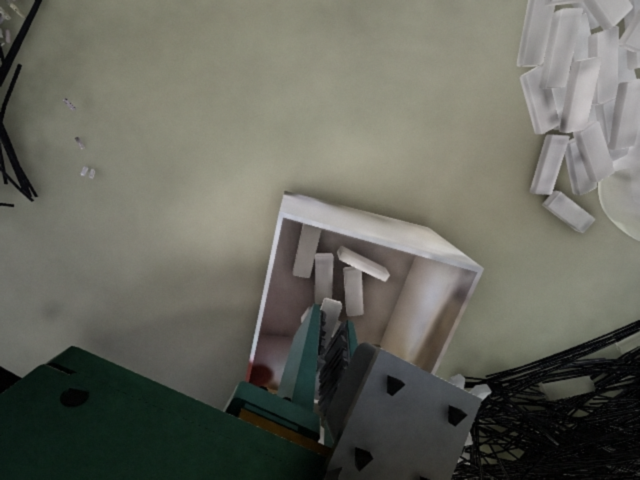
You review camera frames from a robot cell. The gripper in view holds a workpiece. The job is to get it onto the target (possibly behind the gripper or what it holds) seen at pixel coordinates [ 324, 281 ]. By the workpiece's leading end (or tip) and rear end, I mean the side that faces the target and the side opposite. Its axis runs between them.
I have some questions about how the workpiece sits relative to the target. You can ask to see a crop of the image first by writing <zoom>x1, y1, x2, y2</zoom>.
<zoom>220, 240, 390, 410</zoom>
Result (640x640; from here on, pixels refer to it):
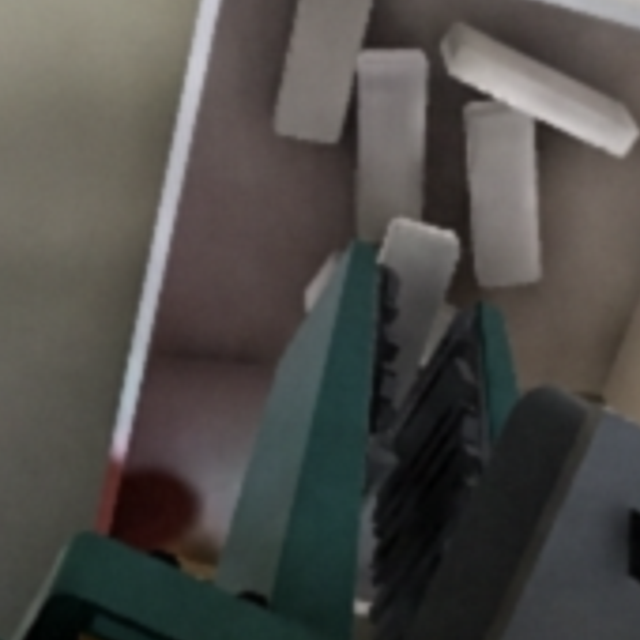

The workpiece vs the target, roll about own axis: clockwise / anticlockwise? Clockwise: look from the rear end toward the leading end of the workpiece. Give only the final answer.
clockwise

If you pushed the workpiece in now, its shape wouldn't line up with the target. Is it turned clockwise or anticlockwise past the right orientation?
It's turned clockwise past it.

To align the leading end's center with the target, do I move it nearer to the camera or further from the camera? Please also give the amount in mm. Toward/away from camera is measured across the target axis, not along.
nearer, 20.7 mm

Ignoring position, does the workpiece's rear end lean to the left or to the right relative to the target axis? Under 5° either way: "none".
none

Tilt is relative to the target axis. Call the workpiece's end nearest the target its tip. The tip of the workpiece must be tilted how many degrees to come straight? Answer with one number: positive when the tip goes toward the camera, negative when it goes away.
+7.7°

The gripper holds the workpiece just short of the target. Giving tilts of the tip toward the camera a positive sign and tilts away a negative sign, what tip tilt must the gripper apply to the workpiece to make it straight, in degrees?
+7.7°
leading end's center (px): (394, 316)
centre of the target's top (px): (391, 156)
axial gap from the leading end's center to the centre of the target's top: 12.8 mm
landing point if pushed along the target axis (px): (388, 270)
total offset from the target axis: 20.9 mm
